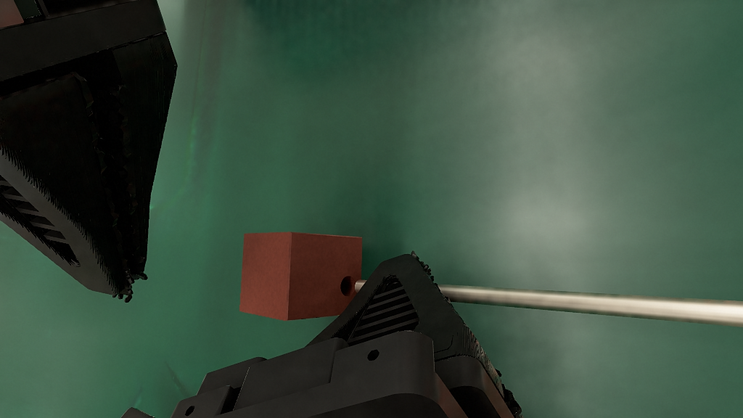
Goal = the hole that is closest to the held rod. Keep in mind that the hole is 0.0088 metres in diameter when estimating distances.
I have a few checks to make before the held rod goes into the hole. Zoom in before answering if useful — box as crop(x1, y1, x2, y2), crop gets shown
crop(280, 230, 380, 330)
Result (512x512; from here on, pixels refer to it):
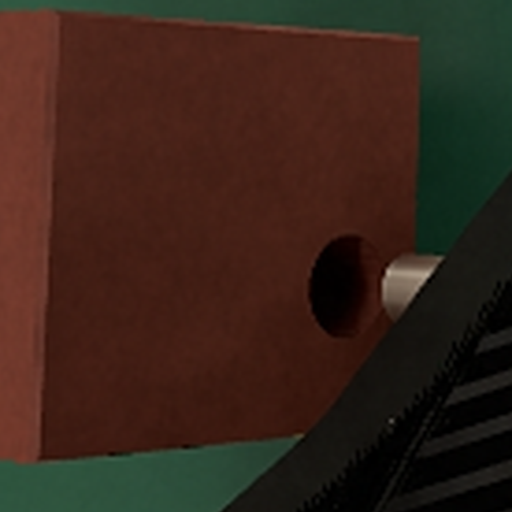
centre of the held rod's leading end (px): [401, 289]
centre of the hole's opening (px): [347, 286]
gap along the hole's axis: 4.8 mm
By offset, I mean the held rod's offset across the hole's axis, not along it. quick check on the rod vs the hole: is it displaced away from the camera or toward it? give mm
away from the camera, 1.7 mm
